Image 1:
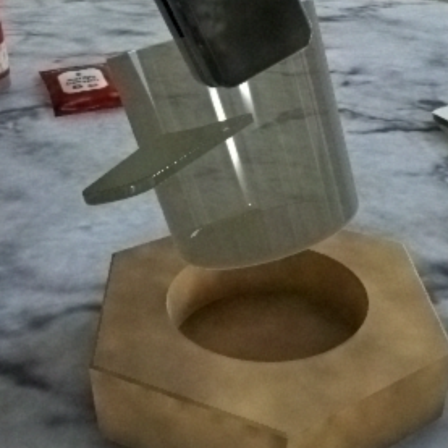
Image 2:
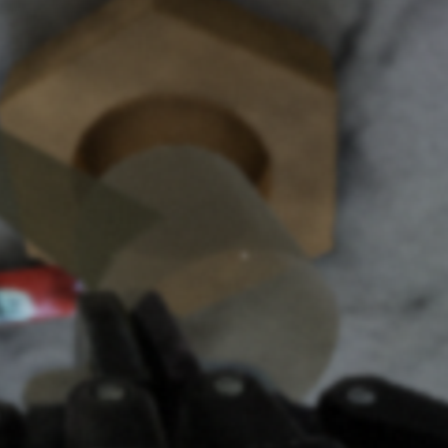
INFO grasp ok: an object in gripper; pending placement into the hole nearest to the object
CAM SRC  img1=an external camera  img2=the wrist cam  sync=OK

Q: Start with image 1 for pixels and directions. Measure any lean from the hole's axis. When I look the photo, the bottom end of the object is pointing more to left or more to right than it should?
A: right
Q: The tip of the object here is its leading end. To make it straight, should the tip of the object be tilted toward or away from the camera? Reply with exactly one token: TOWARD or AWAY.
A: AWAY
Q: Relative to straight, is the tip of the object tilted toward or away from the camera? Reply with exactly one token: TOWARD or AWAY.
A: TOWARD
